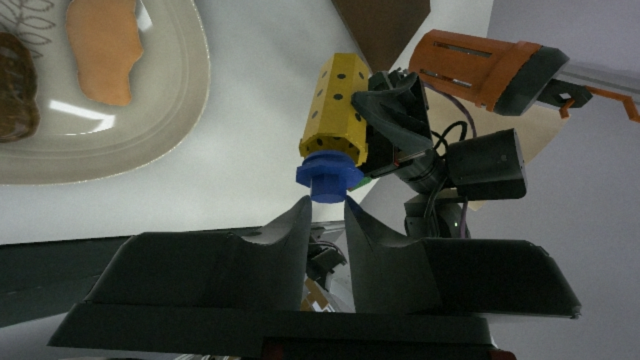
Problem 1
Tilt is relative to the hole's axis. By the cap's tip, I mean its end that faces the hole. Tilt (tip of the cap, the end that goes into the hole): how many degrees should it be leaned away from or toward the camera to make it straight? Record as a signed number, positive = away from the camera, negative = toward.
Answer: 9°
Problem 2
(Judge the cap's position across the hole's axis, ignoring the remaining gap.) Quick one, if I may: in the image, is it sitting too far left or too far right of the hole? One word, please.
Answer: left
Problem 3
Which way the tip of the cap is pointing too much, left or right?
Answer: It points too much to the left.
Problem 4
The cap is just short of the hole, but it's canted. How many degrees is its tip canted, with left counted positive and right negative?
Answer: +7°
